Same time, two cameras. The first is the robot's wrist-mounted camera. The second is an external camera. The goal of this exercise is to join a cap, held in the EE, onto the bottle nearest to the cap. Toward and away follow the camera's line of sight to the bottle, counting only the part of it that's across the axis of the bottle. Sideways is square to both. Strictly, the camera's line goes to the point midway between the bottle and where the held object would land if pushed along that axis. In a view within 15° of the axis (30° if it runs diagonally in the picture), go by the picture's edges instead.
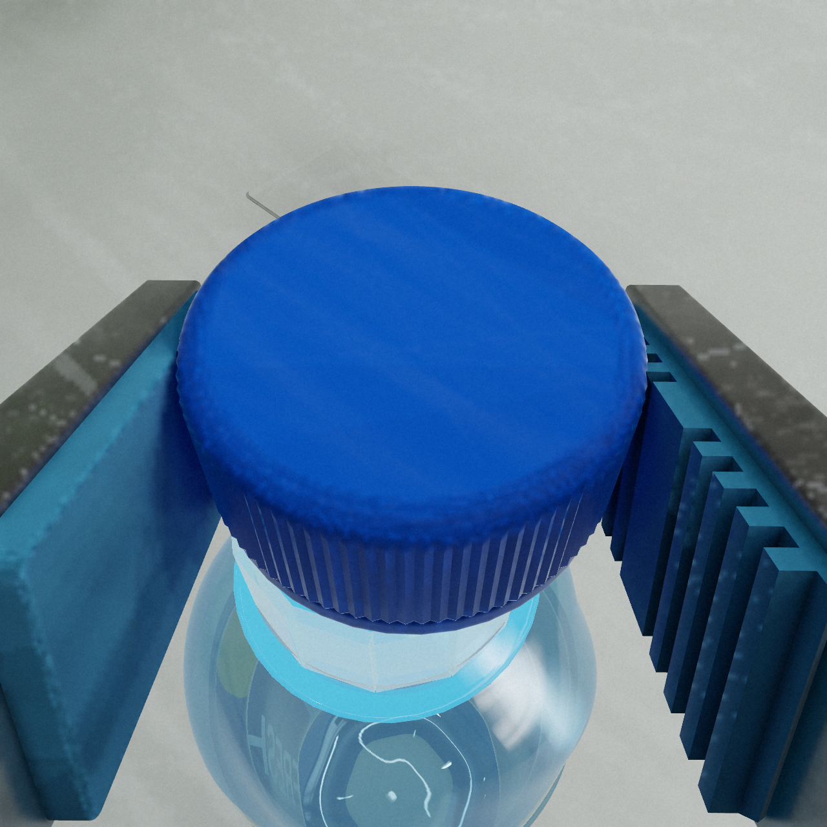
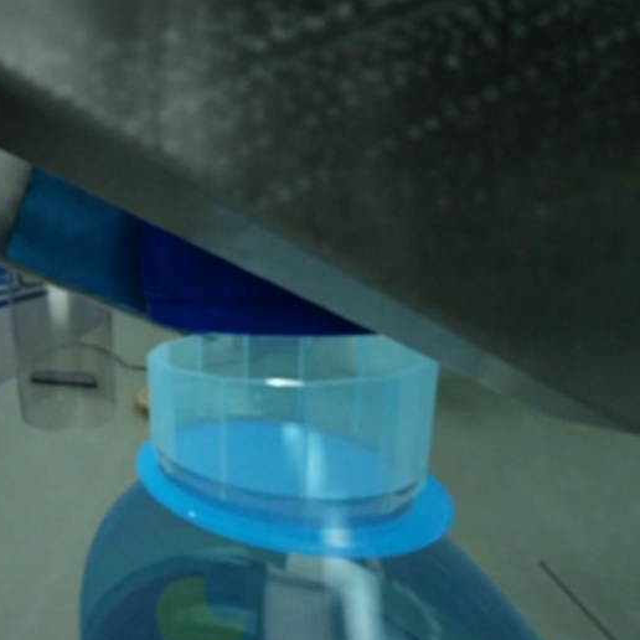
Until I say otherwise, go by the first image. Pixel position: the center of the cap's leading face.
[411, 454]

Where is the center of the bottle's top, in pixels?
[384, 489]

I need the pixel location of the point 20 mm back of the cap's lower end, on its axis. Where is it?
[412, 326]

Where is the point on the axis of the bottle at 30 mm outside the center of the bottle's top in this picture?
[374, 305]

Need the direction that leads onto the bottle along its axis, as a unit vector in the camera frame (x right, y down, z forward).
[-0.01, 0.58, 0.81]

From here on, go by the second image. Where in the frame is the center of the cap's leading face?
[294, 313]

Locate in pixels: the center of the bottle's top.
[269, 350]

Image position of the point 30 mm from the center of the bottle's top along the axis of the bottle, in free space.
[274, 142]

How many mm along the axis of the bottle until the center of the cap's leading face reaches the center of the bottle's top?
6.0 mm

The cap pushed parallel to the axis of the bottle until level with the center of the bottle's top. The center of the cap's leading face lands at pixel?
[292, 353]

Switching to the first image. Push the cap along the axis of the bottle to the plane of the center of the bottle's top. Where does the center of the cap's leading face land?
[411, 482]

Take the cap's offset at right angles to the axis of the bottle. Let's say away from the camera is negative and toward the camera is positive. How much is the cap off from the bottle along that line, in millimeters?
-0.8 mm

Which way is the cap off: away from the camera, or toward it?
away

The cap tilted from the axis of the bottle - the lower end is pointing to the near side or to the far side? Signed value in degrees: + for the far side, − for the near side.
-1
